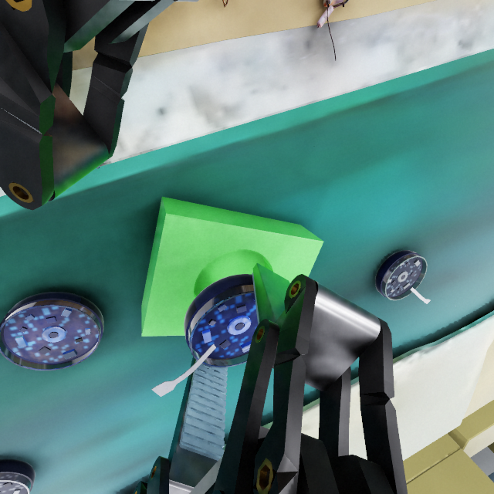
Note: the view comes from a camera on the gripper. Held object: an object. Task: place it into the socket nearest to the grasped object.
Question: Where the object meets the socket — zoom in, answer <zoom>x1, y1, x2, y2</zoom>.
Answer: <zoom>130, 170, 320, 360</zoom>
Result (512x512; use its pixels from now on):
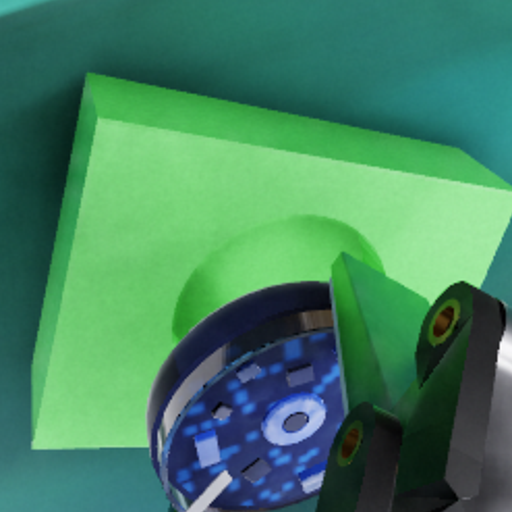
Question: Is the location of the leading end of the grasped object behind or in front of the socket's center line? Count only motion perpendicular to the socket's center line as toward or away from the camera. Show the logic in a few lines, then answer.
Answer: Leading end at [274, 375], socket at [284, 315]
Gap along the axis ≈ 33.0 mm
Pushed straight in, it lands at [241, 302]
Its miss has a component of 31.2 px toward the viewer
Scale that way ≈ 2.69 px/mm
Offset = 31.2 / 2.69 = 11.6 mm
=> In front
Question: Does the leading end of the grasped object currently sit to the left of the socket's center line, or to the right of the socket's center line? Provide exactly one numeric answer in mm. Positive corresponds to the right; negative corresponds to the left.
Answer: -9.7
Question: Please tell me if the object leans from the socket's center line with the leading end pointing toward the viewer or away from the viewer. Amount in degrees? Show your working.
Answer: If it were straight, the object would be seen about 43° from end-on
It's seen about 48° from end-on
Its tail end leans 48 - 43 = 5° away from the viewer, so its leading end points toward the viewer
=> 5° toward
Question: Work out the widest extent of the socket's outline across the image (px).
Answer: 226
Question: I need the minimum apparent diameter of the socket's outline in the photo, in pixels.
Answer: 175
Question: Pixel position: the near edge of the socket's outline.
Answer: [243, 228]
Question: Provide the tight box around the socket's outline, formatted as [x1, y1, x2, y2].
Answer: [173, 214, 386, 404]
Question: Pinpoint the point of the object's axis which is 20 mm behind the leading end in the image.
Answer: [302, 437]
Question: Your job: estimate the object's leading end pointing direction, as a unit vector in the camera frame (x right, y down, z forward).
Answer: [-0.35, -0.51, 0.79]
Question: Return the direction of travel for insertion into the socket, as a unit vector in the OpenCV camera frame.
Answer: [-0.34, -0.44, 0.83]
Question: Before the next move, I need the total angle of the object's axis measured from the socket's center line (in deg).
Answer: 5
